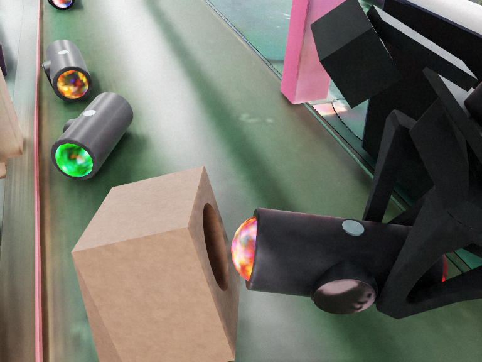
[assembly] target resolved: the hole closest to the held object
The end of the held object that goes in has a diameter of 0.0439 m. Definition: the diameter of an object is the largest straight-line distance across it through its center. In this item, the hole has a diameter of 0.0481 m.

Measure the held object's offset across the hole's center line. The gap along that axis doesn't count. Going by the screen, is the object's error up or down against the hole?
The error is down on the screen.
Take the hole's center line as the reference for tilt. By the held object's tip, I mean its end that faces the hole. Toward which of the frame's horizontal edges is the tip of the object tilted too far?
Toward the top edge
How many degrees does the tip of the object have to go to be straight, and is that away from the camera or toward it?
14.8°, away from the camera
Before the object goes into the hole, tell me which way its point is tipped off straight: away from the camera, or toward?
Toward
